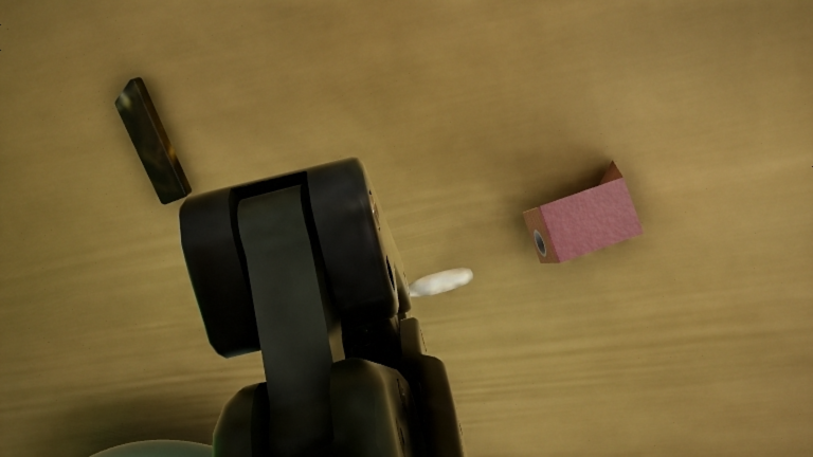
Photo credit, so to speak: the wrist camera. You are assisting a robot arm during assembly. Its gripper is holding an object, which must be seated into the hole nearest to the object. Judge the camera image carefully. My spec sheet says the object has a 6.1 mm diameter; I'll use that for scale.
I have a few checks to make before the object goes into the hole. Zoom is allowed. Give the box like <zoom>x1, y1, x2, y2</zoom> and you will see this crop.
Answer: <zoom>360, 170, 600, 410</zoom>
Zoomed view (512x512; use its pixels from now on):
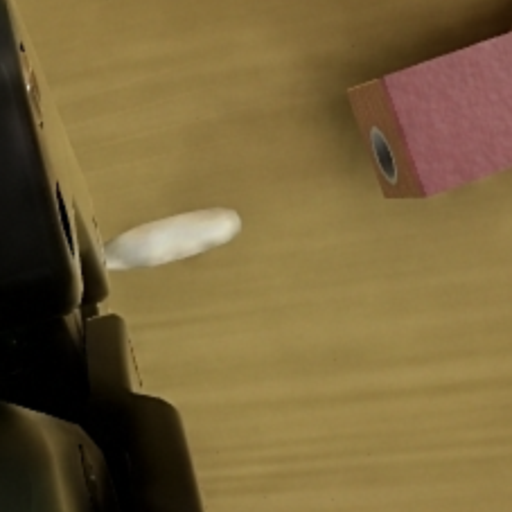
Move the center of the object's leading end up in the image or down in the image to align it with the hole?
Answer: Up
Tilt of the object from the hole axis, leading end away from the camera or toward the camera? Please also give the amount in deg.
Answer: 1° toward
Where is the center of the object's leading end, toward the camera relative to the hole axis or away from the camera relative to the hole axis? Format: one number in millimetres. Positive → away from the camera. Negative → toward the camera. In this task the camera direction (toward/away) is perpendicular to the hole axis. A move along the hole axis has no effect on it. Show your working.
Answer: Leading end at [240, 219], hole at [383, 155]
Gap along the axis ≈ 25.5 mm
Pushed straight in, it lands at [404, 161]
Its miss has a component of 17.5 px toward the camera
Scale that way ≈ 1.82 px/mm
Offset = 17.5 / 1.82 = 9.6 mm
So: -9.6
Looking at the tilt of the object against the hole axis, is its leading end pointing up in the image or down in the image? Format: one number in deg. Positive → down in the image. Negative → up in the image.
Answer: 4
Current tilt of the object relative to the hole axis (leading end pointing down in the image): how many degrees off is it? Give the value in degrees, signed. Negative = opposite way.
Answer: 4
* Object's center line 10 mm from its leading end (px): [174, 238]
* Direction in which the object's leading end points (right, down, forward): [0.96, -0.27, 0.05]
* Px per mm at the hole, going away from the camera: 1.7
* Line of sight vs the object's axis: 82°
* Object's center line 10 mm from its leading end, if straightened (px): [175, 242]
